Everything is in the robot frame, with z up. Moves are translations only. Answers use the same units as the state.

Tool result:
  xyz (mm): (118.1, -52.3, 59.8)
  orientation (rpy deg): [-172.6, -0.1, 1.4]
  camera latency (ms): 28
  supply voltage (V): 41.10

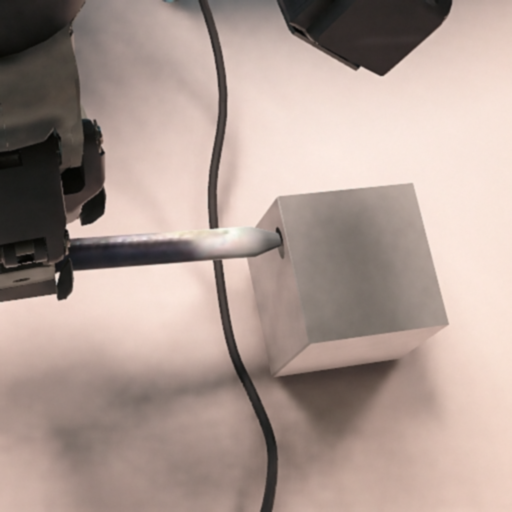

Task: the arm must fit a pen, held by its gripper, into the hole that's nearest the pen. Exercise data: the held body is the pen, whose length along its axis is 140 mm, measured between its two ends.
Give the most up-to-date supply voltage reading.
41.10 V
